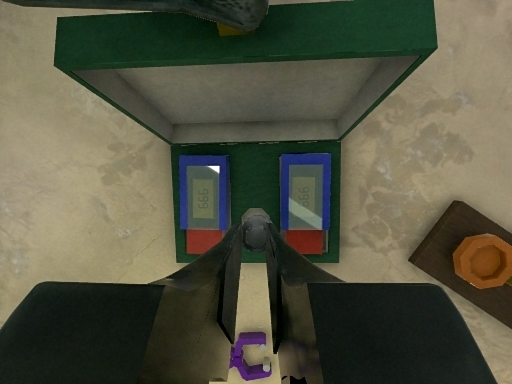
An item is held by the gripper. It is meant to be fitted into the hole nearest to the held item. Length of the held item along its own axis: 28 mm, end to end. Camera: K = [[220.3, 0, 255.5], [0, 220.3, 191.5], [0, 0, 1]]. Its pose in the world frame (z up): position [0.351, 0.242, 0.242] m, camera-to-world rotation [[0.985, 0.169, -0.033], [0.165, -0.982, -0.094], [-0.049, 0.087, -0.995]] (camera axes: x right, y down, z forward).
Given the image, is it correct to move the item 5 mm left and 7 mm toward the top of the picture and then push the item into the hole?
No. That move goes the wrong way. Tilt the item's tail end 9° toward the bottom of the picture, pivoting on its leading end. Move the item 5 mm left and 7 mm toward the bottom of the picture. Then guide it straight in.
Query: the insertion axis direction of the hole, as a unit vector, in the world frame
[0.00, 0.00, -1.00]
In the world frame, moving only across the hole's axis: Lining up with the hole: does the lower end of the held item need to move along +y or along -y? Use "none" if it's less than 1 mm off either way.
-y
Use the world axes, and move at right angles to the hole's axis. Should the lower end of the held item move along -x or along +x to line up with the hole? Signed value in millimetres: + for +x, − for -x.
-4
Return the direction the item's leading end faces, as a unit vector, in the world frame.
[0.01, -0.15, -0.99]
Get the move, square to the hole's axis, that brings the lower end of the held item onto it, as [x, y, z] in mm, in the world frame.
[-3.9, -7.3, 0.0]
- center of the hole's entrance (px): x=255, y=222
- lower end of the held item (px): x=257, y=232
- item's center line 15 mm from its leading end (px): x=257, y=234
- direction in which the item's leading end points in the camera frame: [0.03, 0.07, 1.00]
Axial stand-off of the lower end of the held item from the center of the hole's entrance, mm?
Can't tell exactly from nearly end-on: about 52 to 76 mm. A look from the side would settle it.
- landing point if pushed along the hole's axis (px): x=260, y=215
